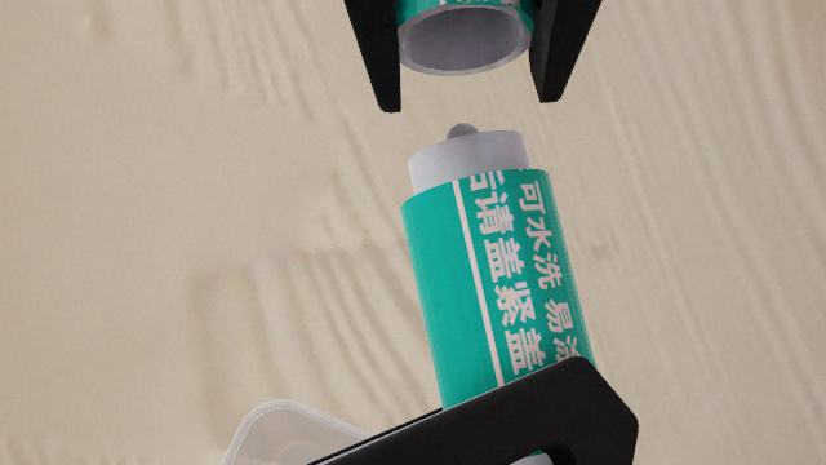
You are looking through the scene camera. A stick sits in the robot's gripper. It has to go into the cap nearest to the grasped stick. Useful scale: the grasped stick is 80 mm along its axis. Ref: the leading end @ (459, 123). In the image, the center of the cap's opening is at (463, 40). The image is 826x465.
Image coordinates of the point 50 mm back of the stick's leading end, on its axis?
(528, 421)
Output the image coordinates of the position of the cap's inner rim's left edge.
(402, 47)
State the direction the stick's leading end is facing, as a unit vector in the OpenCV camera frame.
[-0.21, -0.96, 0.19]
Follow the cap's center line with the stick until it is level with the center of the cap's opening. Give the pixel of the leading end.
(450, 36)
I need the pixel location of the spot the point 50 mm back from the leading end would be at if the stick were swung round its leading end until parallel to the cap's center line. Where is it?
(492, 422)
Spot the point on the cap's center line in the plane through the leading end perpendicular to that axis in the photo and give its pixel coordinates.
(472, 126)
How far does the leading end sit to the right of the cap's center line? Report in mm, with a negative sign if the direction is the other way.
-2
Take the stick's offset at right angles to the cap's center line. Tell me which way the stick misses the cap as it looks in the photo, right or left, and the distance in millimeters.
Left, 2 millimeters
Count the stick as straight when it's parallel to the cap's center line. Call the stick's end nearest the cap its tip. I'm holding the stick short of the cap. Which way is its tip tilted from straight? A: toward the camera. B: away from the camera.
A
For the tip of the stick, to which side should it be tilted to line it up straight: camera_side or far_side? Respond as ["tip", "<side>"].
["tip", "far_side"]
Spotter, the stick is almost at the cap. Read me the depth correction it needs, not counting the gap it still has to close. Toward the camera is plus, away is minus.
-2 mm
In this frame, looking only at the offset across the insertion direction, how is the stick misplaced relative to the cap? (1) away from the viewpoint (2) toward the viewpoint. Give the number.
2
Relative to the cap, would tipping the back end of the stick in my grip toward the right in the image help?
No
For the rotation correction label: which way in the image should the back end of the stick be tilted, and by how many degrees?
Left, 6°
